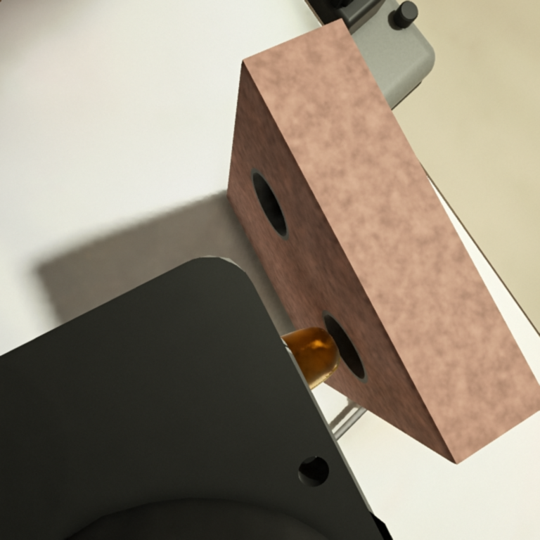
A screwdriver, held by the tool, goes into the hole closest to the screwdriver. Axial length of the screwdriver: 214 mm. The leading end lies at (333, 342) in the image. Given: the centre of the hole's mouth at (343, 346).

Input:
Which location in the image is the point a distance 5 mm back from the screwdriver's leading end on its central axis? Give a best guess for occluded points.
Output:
(322, 349)

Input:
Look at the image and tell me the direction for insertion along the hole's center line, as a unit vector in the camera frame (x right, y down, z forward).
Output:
[0.88, -0.45, 0.17]

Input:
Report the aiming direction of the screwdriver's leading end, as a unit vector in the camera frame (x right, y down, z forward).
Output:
[0.88, -0.44, 0.14]

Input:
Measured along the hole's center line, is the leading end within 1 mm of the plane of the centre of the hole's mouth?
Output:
Yes

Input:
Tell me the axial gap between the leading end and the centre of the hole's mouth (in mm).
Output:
1 mm

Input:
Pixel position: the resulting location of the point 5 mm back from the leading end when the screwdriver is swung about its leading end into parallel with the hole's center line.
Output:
(322, 349)

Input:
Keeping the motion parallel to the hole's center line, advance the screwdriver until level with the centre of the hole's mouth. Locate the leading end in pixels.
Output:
(335, 341)

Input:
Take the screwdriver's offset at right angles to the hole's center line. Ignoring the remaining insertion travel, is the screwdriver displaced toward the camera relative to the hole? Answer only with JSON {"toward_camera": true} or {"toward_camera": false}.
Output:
{"toward_camera": false}

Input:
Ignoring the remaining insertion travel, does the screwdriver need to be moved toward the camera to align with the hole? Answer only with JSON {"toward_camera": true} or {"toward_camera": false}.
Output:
{"toward_camera": true}

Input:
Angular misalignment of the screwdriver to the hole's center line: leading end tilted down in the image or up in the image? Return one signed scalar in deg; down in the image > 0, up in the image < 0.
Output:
1

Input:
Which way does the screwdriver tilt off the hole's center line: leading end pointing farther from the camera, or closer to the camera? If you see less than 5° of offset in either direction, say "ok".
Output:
ok
